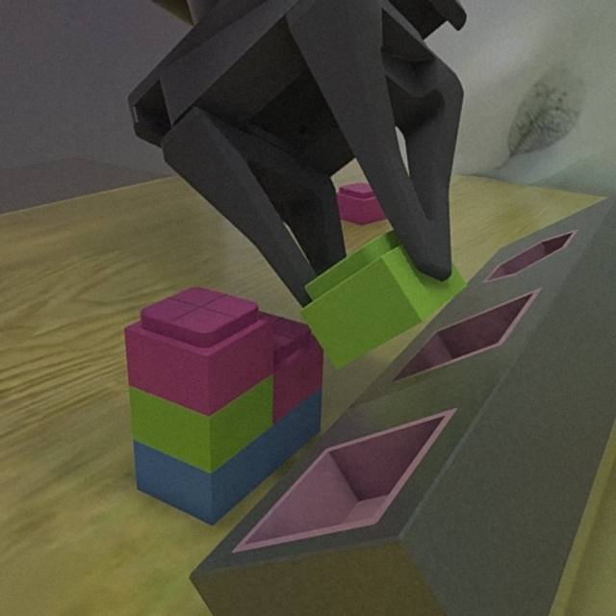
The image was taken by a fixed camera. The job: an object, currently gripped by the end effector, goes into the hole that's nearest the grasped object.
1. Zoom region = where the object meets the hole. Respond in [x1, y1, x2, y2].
[170, 80, 550, 460]
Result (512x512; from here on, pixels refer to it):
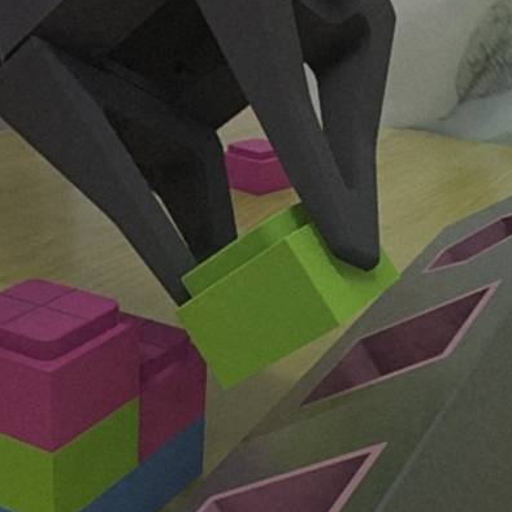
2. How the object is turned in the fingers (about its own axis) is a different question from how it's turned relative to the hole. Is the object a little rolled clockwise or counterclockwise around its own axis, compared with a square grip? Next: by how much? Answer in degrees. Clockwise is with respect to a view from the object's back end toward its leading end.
clockwise, 9°
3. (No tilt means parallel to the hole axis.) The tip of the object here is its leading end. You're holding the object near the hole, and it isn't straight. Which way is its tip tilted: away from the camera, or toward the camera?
toward
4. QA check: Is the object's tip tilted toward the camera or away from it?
The tip is tilted 6° toward the camera.
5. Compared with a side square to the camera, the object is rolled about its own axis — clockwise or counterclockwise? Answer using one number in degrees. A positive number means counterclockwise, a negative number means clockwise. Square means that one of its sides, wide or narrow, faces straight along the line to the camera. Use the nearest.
-32
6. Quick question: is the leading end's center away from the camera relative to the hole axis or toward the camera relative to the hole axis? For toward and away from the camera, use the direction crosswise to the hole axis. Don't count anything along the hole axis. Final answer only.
toward
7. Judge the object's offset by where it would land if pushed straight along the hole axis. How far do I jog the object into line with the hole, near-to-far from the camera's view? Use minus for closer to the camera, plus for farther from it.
+5.1 mm
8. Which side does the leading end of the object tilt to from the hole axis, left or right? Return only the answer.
right
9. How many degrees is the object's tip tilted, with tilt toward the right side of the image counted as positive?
2°
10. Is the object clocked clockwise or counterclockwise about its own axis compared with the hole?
counterclockwise
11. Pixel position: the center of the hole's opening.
[395, 346]
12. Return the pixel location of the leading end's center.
[313, 332]
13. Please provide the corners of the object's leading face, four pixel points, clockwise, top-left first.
[223, 391], [291, 338], [401, 276], [341, 325]
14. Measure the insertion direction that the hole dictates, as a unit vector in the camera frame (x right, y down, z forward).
[0.51, 0.86, 0.08]
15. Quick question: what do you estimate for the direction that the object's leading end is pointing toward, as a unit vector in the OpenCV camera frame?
[0.53, 0.85, -0.03]
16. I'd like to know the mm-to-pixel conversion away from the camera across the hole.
1.1
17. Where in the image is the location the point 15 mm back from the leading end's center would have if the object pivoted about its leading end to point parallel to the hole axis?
[277, 270]
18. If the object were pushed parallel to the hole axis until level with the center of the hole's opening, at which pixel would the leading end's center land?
[342, 381]
